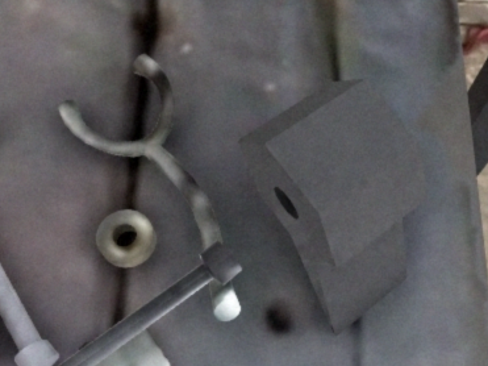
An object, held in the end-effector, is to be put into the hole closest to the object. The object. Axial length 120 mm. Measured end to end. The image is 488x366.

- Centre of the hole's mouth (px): (286, 202)
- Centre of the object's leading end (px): (230, 254)
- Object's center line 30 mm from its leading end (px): (89, 357)
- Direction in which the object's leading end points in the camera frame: [0.76, -0.56, 0.33]
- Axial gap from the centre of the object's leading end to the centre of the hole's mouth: 16.4 mm
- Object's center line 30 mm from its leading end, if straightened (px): (86, 355)
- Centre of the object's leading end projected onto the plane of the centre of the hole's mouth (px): (298, 205)
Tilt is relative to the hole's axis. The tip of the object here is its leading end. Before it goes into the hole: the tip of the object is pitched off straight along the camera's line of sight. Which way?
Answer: Toward the lens
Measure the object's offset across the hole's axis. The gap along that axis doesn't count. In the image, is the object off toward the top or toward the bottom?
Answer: Bottom
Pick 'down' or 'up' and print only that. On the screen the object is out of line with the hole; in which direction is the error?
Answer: down
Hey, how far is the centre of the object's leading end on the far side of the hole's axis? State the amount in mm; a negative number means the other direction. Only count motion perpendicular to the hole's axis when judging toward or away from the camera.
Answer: -7.3
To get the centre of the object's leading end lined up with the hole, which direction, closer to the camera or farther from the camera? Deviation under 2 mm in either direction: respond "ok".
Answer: Farther
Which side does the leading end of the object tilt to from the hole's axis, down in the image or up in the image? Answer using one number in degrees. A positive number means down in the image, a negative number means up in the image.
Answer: -1
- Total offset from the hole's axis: 7.6 mm
